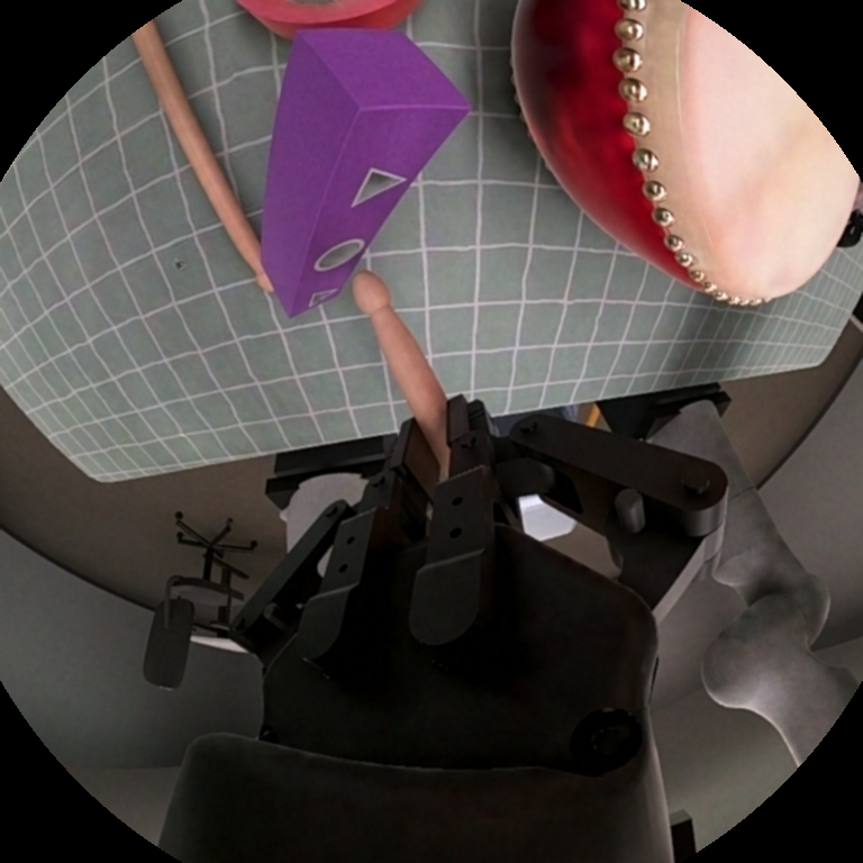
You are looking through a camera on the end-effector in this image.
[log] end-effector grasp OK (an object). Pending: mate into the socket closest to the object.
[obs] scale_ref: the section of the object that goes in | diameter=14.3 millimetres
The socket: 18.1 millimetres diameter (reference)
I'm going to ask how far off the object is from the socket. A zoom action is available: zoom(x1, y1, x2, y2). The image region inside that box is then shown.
zoom(270, 210, 430, 370)
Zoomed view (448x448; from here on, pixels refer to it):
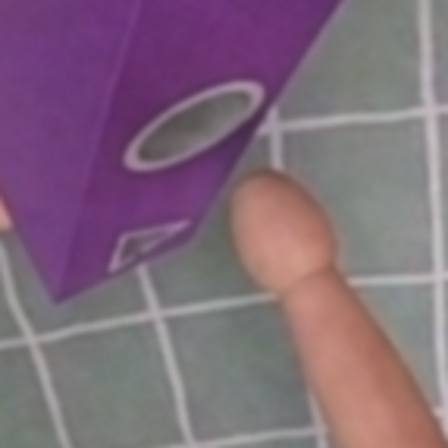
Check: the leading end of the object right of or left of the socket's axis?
right
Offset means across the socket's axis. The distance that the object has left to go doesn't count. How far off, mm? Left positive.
-4 mm
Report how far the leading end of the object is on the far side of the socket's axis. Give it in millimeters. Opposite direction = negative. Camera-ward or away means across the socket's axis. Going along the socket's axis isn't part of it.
9
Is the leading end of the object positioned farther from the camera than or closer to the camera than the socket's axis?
farther
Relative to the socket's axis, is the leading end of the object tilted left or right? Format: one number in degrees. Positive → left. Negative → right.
-1
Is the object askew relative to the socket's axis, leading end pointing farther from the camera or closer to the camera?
farther
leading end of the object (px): (252, 176)
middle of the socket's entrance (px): (194, 127)
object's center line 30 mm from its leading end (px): (341, 346)
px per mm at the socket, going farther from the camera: 2.3
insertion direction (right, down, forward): [-0.47, -0.85, -0.23]
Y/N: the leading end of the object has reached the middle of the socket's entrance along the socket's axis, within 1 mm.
no
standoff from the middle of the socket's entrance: 9 mm
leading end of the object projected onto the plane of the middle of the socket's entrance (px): (226, 130)
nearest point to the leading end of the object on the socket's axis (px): (221, 175)
